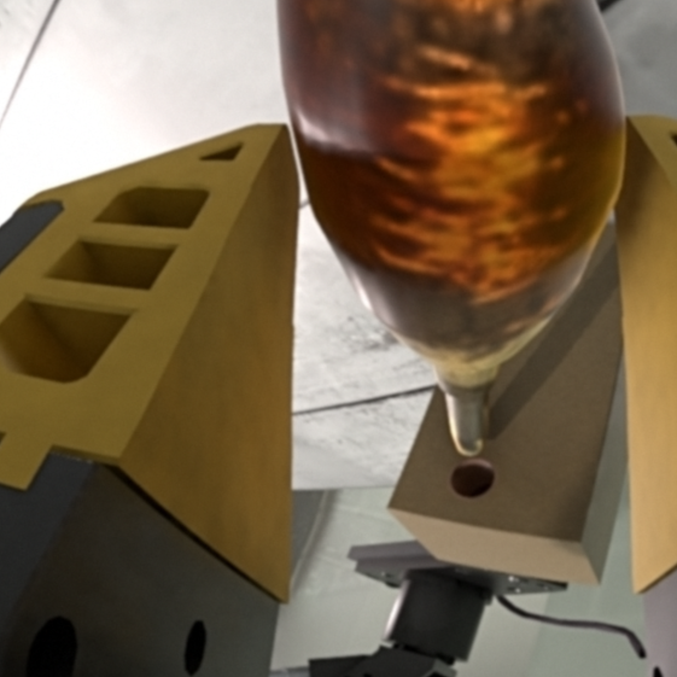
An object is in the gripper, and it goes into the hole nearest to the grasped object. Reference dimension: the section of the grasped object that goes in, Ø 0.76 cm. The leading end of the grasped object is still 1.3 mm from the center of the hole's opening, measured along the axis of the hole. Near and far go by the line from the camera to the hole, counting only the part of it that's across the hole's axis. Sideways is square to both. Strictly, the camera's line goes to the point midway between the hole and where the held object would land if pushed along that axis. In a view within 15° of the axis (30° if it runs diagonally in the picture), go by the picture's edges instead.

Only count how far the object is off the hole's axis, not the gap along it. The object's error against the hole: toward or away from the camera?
Away
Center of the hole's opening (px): [472, 478]
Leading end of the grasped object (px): [470, 445]
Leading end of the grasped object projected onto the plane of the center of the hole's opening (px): [472, 448]
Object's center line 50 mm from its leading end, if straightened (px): [394, 314]
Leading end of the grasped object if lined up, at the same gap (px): [470, 476]
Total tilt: 12.0°
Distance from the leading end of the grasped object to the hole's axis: 7.3 mm
